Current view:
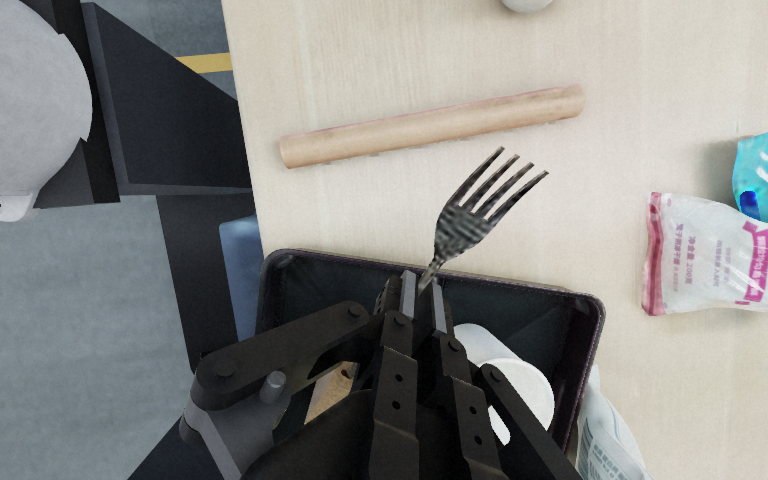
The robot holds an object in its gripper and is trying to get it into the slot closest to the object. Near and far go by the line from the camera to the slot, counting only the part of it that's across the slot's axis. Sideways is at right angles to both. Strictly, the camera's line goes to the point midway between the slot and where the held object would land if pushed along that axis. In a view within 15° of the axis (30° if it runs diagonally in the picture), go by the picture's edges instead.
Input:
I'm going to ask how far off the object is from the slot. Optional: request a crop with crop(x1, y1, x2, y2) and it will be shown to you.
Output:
crop(310, 320, 410, 420)
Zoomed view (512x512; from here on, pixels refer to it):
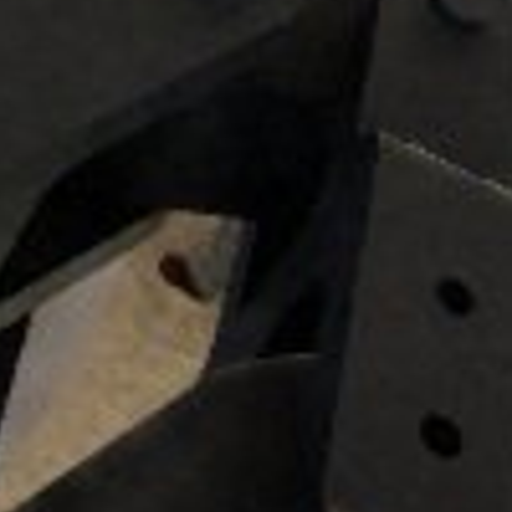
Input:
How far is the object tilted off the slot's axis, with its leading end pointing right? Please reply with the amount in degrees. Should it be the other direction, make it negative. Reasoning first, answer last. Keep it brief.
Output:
Leading end at (209, 294)
10 mm back along its center line: (238, 256)
If it were straight, that would be at (236, 254)
The difference has a component of 2.3 px right
At about 8.08 px/mm, that's 2.3 / 8.08 = 0.3 mm
Its tail end leans asin(0.3 / 10) = 2° that way, so its leading end points left
Final answer: -2
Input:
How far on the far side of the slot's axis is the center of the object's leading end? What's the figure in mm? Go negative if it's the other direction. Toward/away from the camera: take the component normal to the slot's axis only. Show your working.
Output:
Leading end at (209, 294), slot at (201, 283)
Gap along the axis ≈ 2.0 mm
Pushed straight in, it lands at (203, 302)
Its miss has a component of 13.2 px towards the camera
Scale that way ≈ 6.86 px/mm
Offset = 13.2 / 6.86 = 1.9 mm
Final answer: -1.9
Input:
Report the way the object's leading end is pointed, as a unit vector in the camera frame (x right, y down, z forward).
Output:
[-0.43, 0.72, 0.55]
